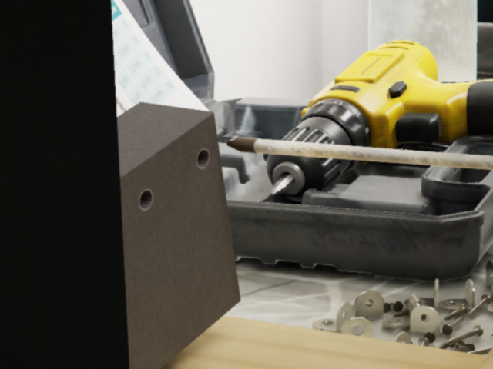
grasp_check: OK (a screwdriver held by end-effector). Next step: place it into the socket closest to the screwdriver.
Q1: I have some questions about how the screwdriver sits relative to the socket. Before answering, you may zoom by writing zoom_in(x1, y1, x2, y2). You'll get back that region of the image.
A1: zoom_in(180, 90, 300, 210)
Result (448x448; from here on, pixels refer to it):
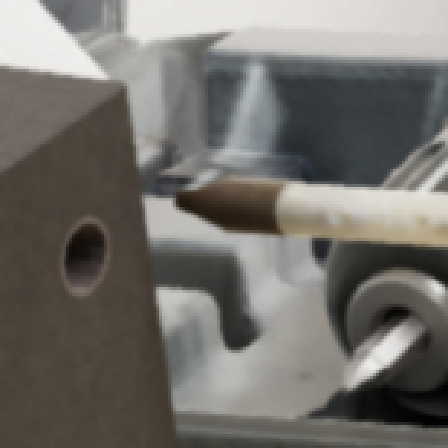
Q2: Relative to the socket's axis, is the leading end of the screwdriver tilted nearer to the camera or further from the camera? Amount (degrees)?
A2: 1° nearer
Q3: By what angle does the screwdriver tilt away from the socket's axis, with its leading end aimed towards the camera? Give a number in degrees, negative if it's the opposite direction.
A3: 1
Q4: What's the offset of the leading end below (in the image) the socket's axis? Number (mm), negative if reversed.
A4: -7
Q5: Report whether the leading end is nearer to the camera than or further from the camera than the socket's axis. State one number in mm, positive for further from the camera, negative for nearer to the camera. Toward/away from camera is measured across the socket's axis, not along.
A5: 7
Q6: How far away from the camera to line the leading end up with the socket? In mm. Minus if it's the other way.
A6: -7
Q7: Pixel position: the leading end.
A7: (178, 200)
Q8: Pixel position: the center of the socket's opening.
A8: (85, 255)
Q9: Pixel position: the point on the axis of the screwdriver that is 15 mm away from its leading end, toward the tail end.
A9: (312, 208)
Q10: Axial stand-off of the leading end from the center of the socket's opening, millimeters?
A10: 5 mm
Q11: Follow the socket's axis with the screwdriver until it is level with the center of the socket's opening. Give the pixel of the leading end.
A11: (137, 194)
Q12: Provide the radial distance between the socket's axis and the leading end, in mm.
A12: 10
